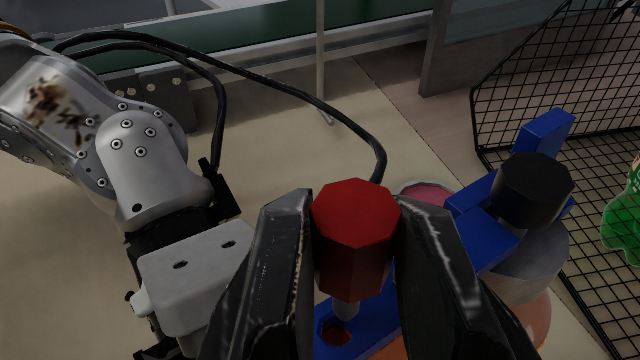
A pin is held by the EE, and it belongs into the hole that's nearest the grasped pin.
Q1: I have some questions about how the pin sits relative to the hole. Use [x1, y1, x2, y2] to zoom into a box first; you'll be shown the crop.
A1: [270, 210, 420, 360]
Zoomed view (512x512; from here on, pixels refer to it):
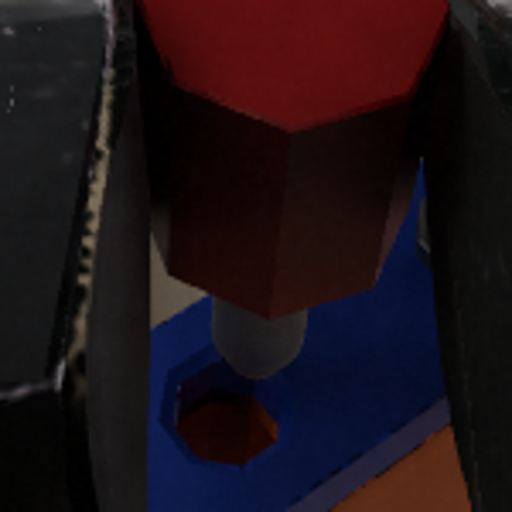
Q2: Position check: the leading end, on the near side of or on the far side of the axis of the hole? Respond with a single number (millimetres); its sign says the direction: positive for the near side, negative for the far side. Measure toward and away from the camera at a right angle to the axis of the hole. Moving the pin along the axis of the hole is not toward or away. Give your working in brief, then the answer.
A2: Leading end at (254, 355), hole at (227, 406)
Gap along the axis ≈ 4.6 mm
Pushed straight in, it lands at (252, 384)
Its miss has a component of 24.2 px to the far side
Scale that way ≈ 11.92 px/mm
Offset = 24.2 / 11.92 = 2.0 mm
=> -2.0
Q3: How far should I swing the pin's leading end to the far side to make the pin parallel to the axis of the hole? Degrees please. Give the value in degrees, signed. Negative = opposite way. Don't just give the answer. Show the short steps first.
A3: Leading end at (254, 355)
30 mm back along its center line: (279, 122)
If it were straight, that would be at (274, 117)
The difference has a component of 4.4 px to the near side
At about 12.85 px/mm, that's 4.4 / 12.85 = 0.3 mm
Its top leans asin(0.3 / 30) = 1° that way, so its leading end points to the far side
=> -1
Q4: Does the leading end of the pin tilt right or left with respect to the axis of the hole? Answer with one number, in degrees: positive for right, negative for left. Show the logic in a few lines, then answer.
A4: Leading end at (254, 355)
30 mm back along its center line: (279, 122)
If it were straight, that would be at (274, 117)
The difference has a component of 5.4 px right
At about 15.98 px/mm, that's 5.4 / 15.98 = 0.3 mm
Its top leans asin(0.3 / 30) = 1° that way, so its leading end points left
=> -1
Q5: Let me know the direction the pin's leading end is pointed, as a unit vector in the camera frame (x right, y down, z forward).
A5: [-0.01, 0.70, 0.72]
